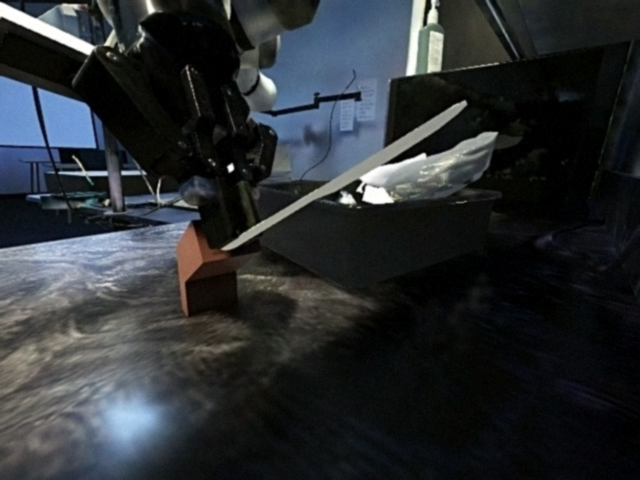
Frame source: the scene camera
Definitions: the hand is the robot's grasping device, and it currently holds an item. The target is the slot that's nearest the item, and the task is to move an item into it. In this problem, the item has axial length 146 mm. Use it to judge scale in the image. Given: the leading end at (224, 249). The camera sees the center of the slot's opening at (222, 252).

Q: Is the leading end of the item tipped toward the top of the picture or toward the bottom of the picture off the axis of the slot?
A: down
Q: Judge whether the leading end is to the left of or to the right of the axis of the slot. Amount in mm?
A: 0 mm
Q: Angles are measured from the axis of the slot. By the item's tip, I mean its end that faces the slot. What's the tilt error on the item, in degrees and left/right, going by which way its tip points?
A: 21° left
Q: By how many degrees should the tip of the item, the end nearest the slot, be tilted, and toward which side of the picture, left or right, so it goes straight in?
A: 21° to the right
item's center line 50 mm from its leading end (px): (285, 213)
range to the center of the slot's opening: 19.8 cm
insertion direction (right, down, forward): [-0.55, 0.32, 0.77]
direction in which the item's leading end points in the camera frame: [-0.80, 0.40, 0.45]
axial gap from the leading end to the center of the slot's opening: 6 mm
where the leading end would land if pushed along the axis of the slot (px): (221, 251)
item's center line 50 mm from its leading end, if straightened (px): (255, 218)
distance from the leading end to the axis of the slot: 0 mm
